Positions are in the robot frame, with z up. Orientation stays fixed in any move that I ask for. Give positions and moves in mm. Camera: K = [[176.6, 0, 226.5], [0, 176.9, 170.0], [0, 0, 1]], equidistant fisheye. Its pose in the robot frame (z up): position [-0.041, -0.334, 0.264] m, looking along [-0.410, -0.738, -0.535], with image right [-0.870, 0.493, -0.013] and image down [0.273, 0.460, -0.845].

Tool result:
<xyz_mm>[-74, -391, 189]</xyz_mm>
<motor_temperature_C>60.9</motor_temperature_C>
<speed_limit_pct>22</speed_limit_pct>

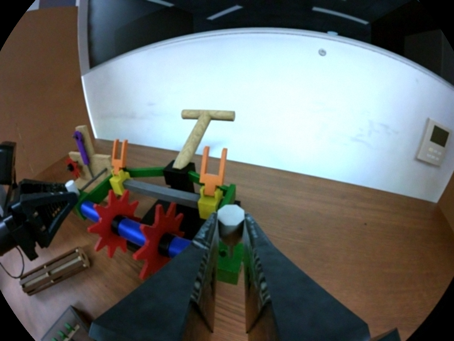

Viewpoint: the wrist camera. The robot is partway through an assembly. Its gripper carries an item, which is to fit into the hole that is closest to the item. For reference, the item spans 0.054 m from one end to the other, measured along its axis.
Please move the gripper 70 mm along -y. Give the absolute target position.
[-74, -461, 189]
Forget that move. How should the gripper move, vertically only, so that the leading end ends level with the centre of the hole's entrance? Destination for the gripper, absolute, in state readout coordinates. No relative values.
[-74, -391, 186]
